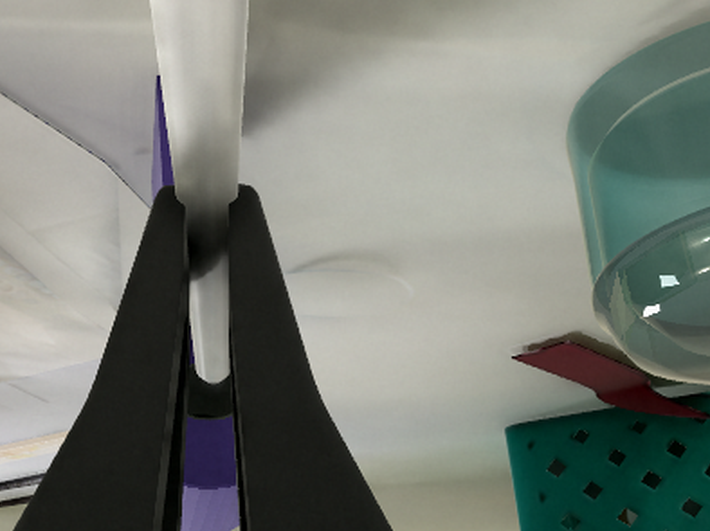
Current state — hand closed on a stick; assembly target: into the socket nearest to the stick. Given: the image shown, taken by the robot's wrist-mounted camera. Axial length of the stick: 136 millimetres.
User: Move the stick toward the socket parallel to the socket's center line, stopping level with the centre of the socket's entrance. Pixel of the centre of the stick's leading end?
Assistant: (208, 400)
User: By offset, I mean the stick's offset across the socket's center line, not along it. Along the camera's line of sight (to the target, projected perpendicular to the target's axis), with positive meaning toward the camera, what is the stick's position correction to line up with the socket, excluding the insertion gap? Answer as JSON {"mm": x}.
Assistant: {"mm": -2}
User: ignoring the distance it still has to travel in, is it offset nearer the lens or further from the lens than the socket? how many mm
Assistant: nearer the lens, 2 mm
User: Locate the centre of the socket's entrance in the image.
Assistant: (208, 390)
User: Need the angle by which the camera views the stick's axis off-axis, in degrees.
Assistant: 25.7
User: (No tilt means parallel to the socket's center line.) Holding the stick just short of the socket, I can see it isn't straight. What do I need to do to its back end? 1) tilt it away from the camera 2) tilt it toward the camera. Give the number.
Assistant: 2
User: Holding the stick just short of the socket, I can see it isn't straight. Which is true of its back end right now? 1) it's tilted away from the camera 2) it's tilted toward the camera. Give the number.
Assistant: 1
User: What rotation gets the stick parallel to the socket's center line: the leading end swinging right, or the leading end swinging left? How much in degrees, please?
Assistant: 6.5 degrees left
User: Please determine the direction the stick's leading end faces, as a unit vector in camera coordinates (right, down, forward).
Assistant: [-0.01, 0.62, 0.79]
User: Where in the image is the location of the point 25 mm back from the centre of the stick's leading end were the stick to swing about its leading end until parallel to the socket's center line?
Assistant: (227, 319)
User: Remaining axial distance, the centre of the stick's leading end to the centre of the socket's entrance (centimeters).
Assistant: 1.3 cm
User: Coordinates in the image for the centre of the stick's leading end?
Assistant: (214, 377)
